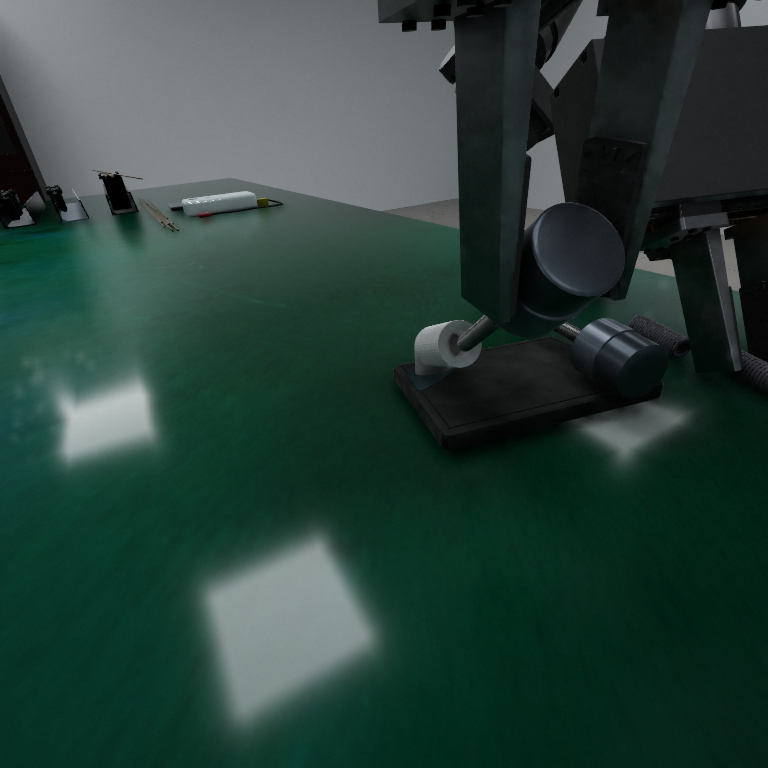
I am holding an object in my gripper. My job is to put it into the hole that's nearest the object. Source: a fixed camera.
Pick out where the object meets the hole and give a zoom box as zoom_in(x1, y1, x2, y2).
zoom_in(410, 290, 510, 390)
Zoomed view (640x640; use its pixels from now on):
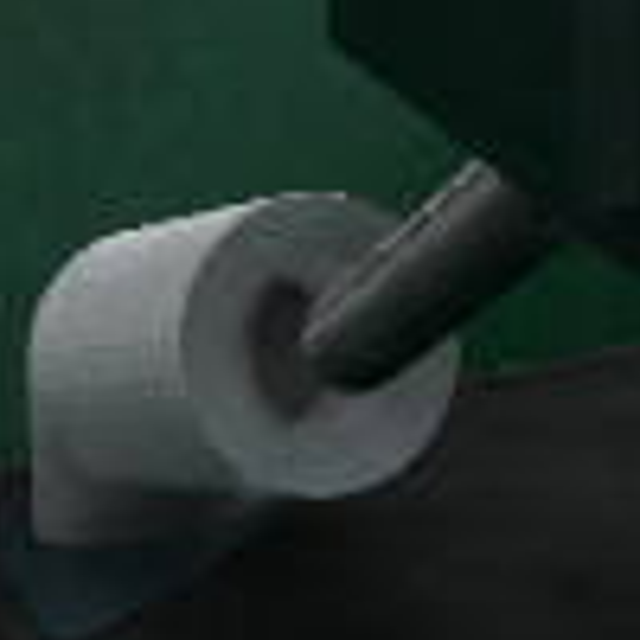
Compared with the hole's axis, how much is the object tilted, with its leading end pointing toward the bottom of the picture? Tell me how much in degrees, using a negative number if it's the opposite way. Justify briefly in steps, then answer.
Leading end at (353, 342)
30 mm back along its center line: (515, 206)
If it were straight, that would be at (544, 323)
The difference has a component of 119.6 px toward the top of the picture
At about 15.5 px/mm, that's 119.6 / 15.5 = 7.7 mm
Its rear end leans asin(7.7 / 30) = 15° that way, so its leading end points toward the bottom of the picture
=> +15
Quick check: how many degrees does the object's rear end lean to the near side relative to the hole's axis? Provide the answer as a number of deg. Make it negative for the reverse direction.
+2
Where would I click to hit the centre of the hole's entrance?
(320, 345)
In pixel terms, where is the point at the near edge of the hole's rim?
(238, 353)
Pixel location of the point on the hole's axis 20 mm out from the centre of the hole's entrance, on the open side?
(435, 334)
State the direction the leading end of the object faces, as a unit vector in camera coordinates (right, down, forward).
[-0.18, 0.21, 0.96]
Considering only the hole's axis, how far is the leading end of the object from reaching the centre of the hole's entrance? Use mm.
6.1 mm
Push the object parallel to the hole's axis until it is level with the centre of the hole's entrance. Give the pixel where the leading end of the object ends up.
(320, 345)
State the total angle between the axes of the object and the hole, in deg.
15
